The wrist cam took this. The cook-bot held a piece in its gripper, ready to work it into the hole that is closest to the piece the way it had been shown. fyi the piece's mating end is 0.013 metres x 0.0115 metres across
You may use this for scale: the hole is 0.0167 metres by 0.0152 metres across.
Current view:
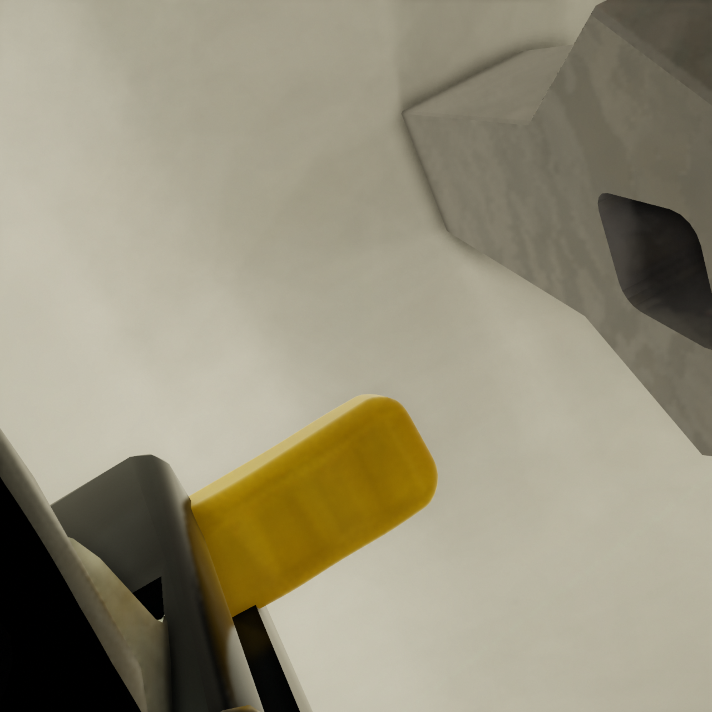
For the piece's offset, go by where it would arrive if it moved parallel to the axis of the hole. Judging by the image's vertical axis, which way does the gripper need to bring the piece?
Up

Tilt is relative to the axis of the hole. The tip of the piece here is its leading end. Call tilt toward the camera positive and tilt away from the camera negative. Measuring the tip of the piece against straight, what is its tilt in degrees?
-3.9°

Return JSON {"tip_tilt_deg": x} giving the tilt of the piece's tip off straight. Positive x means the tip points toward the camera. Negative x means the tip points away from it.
{"tip_tilt_deg": -3.9}

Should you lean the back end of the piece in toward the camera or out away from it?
away

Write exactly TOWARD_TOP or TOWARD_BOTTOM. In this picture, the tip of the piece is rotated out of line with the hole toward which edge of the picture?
TOWARD_TOP
